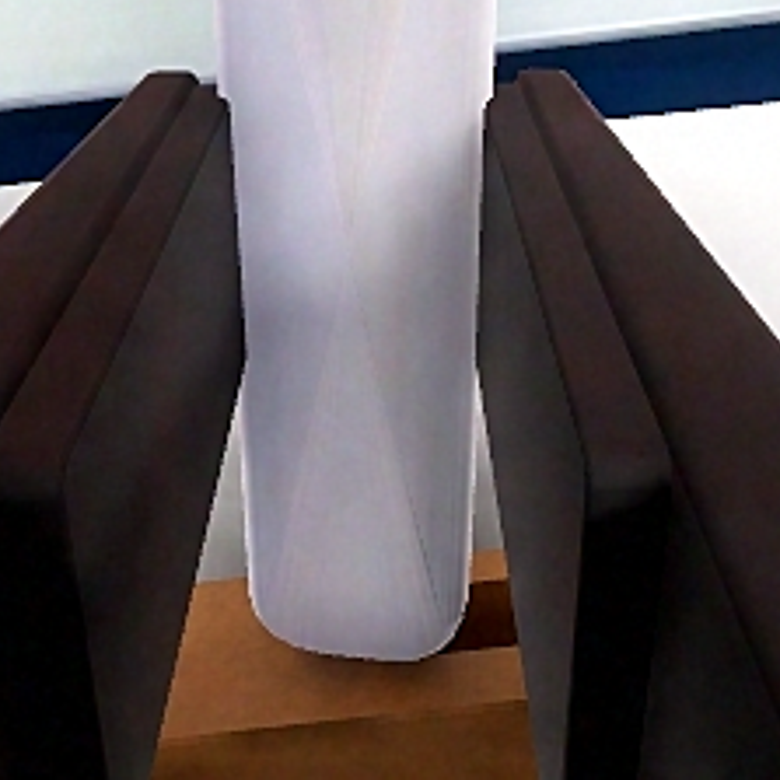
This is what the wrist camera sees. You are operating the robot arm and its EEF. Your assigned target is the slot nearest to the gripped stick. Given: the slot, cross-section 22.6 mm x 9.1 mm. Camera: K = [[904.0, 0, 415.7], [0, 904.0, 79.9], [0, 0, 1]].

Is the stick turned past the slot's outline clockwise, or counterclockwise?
clockwise
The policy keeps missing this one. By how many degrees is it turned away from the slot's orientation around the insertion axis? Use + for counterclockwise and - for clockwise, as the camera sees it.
-7°
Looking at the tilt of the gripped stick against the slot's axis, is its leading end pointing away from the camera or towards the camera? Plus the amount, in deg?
away, 12°
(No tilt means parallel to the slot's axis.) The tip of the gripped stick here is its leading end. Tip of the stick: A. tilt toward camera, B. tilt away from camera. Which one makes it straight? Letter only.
A
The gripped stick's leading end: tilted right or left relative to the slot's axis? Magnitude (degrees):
left, 7°
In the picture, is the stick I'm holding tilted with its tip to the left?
Yes
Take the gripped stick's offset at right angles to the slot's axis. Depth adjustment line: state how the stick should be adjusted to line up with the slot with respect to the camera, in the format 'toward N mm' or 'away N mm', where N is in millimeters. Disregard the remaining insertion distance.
away 2 mm
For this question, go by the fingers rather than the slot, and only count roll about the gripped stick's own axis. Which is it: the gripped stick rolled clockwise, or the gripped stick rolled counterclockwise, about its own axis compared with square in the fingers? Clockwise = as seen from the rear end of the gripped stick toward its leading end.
clockwise
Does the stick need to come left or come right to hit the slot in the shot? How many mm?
Right, 15 mm
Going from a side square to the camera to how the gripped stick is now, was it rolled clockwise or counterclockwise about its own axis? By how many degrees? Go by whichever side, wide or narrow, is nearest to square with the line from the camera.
clockwise, 10°
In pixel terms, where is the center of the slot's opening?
(512, 610)
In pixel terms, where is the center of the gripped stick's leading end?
(359, 635)
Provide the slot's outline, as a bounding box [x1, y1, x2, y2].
[398, 567, 628, 654]
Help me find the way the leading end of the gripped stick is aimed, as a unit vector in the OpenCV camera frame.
[-0.01, 0.94, 0.34]
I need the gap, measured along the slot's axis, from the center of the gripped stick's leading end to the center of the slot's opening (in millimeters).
1 mm
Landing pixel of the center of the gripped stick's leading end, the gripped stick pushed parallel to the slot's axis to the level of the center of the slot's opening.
(360, 645)
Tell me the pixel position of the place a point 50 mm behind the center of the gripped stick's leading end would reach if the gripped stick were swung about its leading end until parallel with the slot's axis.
(288, 126)
